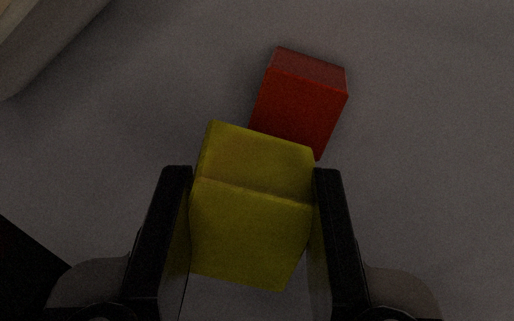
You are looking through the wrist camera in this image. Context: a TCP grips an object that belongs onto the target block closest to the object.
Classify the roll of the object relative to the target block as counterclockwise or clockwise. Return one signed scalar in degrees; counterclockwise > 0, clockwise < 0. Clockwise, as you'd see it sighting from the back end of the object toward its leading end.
-2

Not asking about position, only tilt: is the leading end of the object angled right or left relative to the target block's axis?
left

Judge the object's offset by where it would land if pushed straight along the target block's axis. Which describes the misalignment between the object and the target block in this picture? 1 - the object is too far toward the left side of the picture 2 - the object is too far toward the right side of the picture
1

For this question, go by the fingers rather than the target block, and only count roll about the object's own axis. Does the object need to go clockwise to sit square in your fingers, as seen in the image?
No

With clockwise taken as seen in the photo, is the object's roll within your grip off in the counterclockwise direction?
No

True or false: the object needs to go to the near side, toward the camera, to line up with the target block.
True

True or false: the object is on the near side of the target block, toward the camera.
False
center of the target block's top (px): (294, 117)
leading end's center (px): (247, 174)
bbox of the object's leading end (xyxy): [185, 116, 314, 222]
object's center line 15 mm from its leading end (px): (245, 207)
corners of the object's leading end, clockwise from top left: (209, 116), (314, 146), (278, 222), (185, 199)
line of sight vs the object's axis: 36°
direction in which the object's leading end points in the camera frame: [0.01, -0.55, 0.83]
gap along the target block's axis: 32.1 mm
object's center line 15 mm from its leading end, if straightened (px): (237, 204)
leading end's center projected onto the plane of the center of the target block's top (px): (262, 127)
